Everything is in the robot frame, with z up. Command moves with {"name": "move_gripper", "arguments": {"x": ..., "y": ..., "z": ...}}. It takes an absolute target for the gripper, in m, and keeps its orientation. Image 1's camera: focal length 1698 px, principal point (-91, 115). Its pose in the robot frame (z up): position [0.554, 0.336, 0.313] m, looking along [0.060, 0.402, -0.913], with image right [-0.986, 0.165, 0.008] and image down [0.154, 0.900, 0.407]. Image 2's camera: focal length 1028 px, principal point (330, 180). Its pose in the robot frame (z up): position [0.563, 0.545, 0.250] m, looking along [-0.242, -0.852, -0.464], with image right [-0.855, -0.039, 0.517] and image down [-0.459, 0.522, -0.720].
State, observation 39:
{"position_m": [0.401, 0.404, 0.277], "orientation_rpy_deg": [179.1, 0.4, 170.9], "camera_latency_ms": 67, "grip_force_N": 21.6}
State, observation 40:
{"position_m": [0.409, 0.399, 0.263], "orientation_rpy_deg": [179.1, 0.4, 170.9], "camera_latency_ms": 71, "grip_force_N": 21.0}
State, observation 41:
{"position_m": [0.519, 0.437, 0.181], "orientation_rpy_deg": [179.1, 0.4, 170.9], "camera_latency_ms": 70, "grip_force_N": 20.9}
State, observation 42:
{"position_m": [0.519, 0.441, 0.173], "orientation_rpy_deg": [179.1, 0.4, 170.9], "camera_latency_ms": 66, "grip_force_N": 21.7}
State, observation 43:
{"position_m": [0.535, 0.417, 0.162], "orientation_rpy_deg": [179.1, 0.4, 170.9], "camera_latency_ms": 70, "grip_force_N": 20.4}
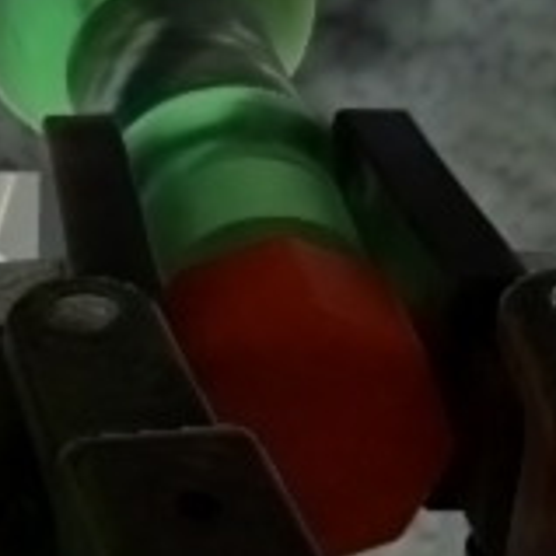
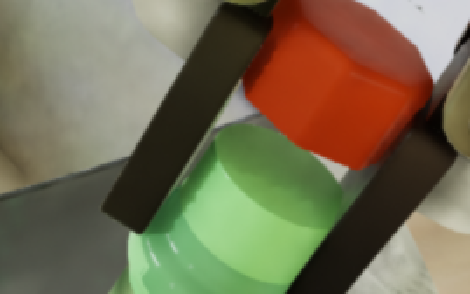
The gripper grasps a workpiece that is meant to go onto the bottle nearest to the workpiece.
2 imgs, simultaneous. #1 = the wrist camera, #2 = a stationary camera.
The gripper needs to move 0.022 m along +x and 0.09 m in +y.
{"name": "move_gripper", "arguments": {"x": 0.557, "y": 0.507, "z": 0.162}}

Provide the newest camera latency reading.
70 ms

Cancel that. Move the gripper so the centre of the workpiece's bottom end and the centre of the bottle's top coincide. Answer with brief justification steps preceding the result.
Now at [0.535, 0.417, 0.162]
Move by [-0.001, 0.002, -0.010]
x: 0.535 - 0.001 = 0.534
y: 0.417 + 0.002 = 0.419
z: 0.162 - 0.010 = 0.152
Answer: {"name": "move_gripper", "arguments": {"x": 0.534, "y": 0.419, "z": 0.152}}
